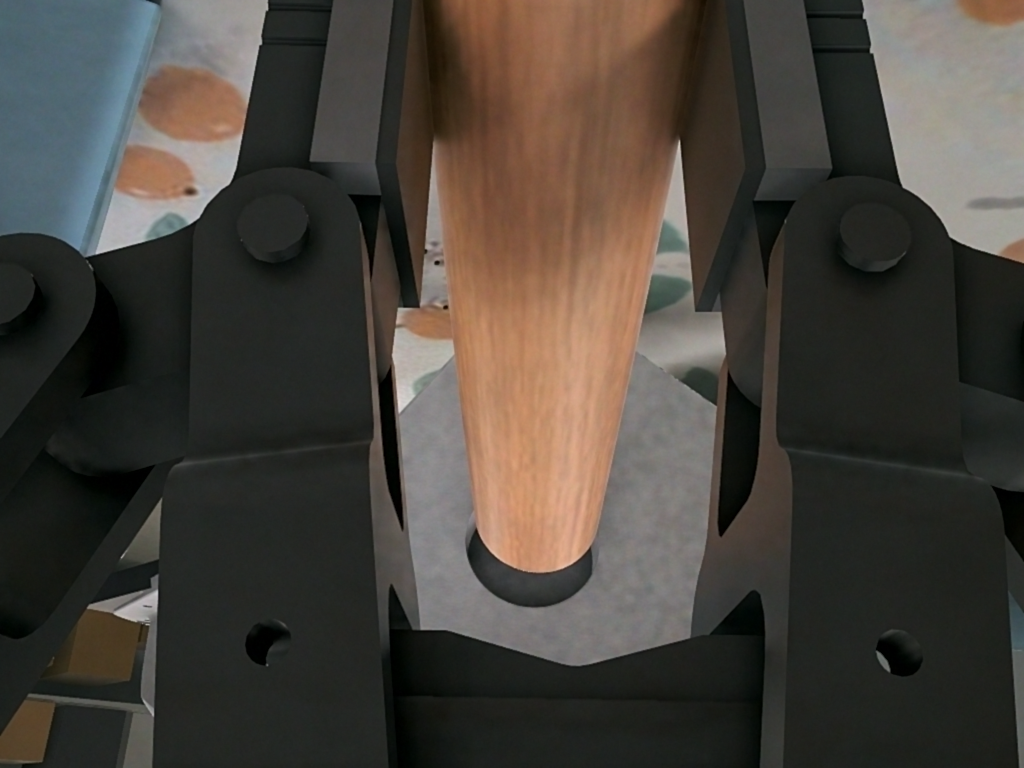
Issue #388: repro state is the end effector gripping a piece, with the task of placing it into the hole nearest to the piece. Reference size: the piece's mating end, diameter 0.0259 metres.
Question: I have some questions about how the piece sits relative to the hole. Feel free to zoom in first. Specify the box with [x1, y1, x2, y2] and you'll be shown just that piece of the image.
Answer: [260, 180, 740, 660]
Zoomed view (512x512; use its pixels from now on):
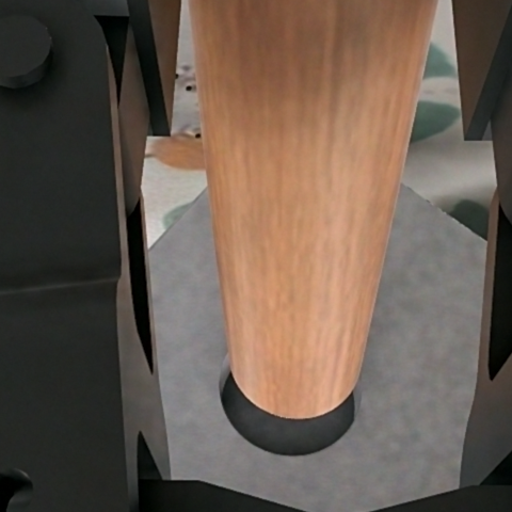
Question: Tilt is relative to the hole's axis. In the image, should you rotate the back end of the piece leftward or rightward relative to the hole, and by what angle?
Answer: Rightward, 2.2°
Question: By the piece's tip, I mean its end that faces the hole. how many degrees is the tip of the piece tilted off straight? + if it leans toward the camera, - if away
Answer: +6.8°
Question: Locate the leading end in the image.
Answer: (295, 356)
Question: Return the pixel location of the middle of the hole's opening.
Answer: (290, 384)
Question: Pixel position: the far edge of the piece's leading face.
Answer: (304, 297)
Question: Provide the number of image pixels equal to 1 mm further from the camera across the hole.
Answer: 4.6
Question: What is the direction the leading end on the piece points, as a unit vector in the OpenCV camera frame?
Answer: [0.00, 0.53, 0.85]
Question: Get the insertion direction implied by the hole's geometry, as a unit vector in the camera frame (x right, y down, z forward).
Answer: [-0.02, 0.42, 0.91]
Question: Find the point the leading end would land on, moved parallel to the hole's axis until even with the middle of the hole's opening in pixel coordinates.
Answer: (290, 385)
